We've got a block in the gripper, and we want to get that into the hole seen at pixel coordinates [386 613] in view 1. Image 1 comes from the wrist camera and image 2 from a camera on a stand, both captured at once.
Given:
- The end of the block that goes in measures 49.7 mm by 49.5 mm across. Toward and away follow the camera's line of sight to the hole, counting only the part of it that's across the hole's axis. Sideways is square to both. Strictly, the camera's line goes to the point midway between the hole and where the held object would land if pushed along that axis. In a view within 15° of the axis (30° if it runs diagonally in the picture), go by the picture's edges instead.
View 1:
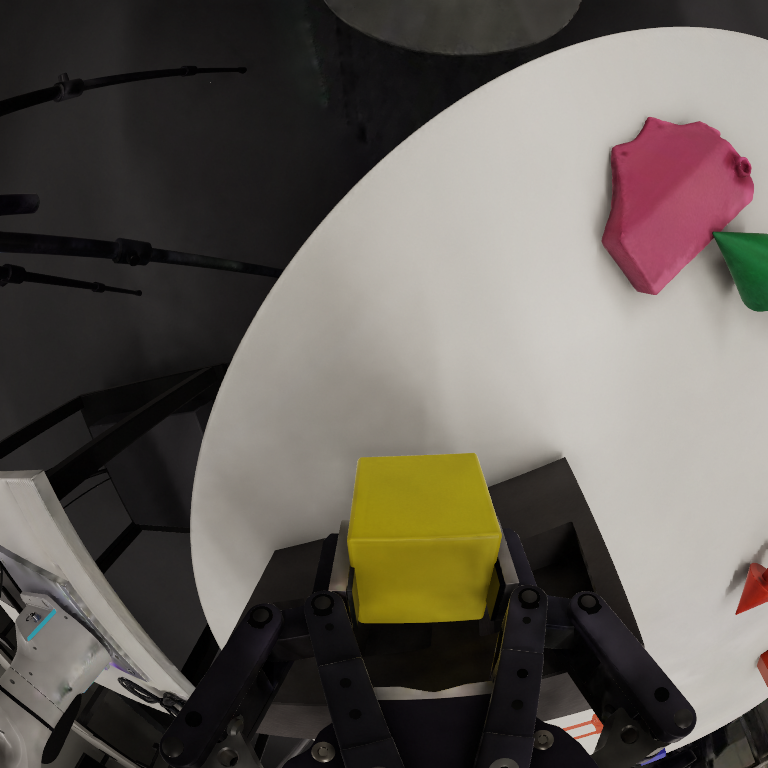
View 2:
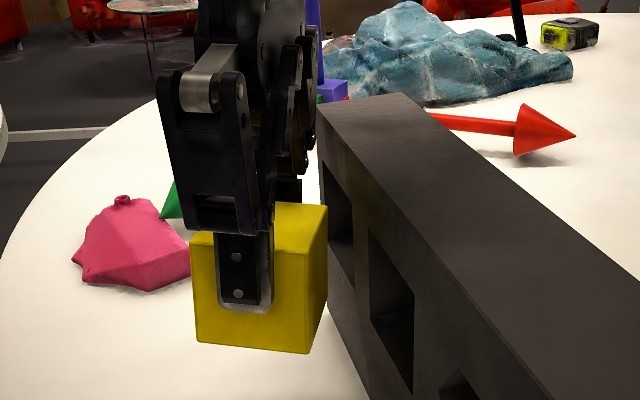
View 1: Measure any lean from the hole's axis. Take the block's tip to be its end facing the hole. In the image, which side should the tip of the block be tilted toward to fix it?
Right
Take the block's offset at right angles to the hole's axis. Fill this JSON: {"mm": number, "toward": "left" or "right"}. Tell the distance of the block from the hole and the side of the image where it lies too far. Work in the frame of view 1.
{"mm": 21.9, "toward": "right"}
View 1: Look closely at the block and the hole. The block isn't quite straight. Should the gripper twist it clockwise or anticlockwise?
clockwise
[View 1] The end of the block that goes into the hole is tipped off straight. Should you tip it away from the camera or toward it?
toward
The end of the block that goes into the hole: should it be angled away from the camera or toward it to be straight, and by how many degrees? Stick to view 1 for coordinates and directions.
Toward the camera, 17°
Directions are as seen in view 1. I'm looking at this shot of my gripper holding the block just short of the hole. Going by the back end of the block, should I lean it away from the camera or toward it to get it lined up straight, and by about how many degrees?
Away from the camera, 17°
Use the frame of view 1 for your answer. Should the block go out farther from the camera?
Yes
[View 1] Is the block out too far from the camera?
No
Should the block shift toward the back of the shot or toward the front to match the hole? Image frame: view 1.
Toward the back
